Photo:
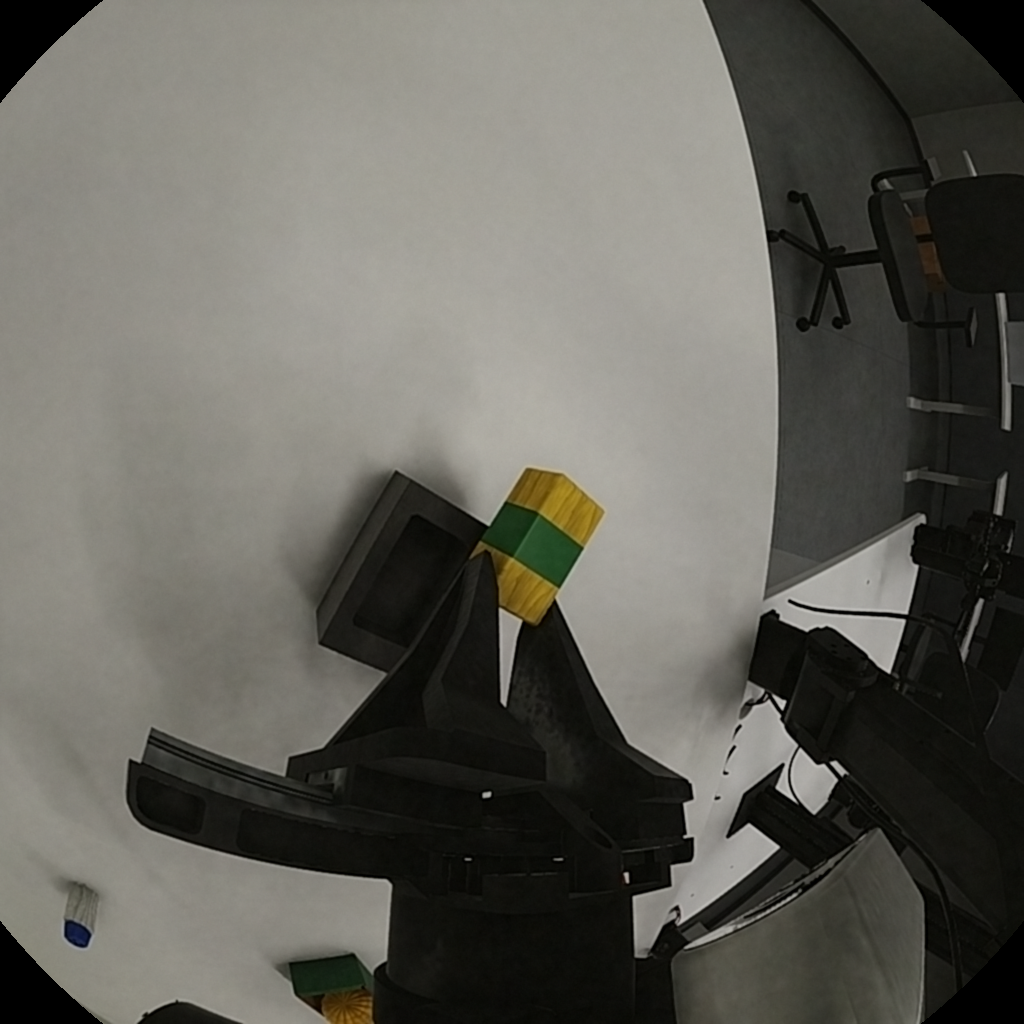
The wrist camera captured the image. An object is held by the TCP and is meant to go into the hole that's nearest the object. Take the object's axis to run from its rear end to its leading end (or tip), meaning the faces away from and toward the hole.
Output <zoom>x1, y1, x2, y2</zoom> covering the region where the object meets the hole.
<zoom>260, 320, 680, 740</zoom>
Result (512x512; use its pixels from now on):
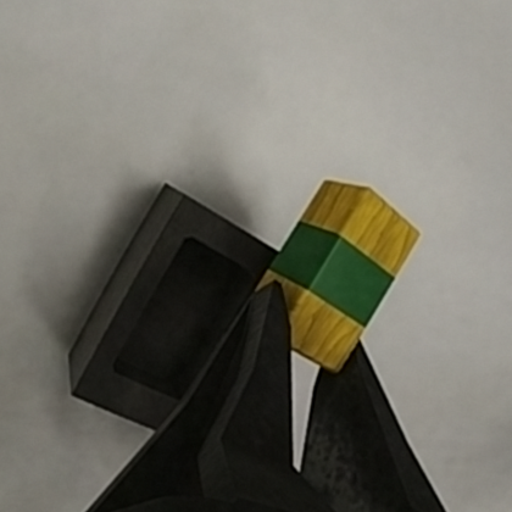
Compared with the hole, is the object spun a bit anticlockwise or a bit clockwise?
clockwise
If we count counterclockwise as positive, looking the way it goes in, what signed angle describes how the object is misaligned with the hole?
-3°
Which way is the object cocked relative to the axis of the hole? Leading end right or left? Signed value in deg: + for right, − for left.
-5
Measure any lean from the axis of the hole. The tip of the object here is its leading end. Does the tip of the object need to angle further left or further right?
Further right
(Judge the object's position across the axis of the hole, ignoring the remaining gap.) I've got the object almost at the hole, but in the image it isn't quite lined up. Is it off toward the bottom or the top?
top
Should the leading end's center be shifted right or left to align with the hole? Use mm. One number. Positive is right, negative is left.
-36
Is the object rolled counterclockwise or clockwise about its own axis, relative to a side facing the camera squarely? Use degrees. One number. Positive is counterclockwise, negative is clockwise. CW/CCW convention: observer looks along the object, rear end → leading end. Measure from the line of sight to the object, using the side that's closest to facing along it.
-9
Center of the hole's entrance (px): (184, 322)
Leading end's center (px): (311, 265)
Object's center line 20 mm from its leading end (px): (350, 282)
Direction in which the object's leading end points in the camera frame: [-0.50, -0.18, 0.85]
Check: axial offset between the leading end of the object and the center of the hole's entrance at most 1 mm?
No
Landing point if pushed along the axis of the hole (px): (296, 256)
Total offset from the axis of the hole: 40 mm
